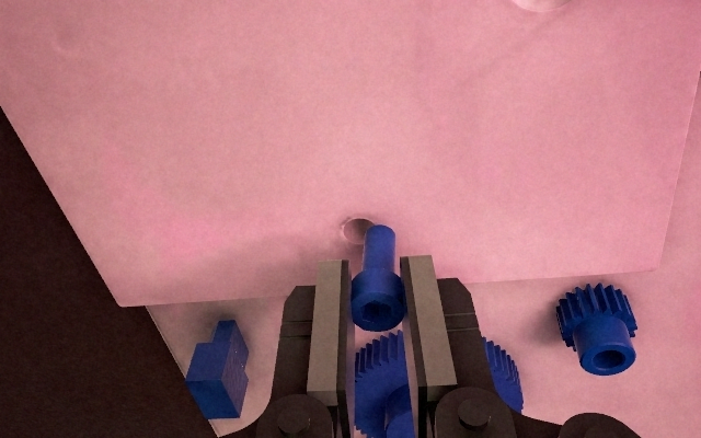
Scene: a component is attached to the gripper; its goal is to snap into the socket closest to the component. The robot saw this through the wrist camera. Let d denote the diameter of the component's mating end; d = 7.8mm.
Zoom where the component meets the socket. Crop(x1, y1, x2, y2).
crop(330, 160, 480, 310)
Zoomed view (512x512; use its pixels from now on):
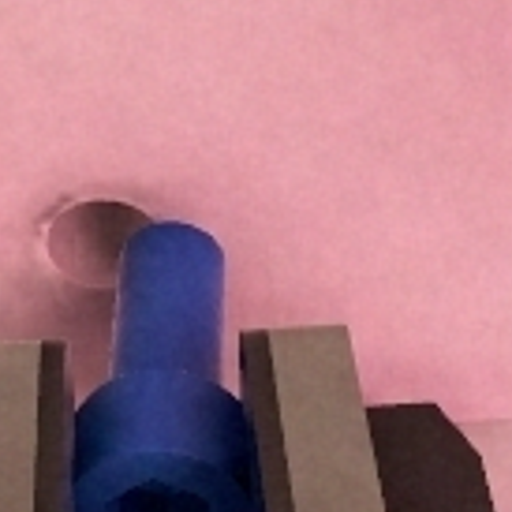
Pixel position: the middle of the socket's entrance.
[104, 246]
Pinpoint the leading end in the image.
[172, 259]
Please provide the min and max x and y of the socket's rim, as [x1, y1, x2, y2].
[49, 203, 160, 288]
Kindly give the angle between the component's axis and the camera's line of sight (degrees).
38°
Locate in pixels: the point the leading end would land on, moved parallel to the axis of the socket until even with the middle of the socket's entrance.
[173, 247]
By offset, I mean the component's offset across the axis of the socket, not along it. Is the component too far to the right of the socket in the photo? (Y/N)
Y
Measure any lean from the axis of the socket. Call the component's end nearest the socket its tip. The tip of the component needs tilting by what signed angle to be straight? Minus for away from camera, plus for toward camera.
+3°
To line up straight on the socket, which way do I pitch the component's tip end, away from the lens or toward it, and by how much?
Toward the lens, 3°
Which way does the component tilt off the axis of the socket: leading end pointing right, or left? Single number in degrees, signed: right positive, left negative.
0
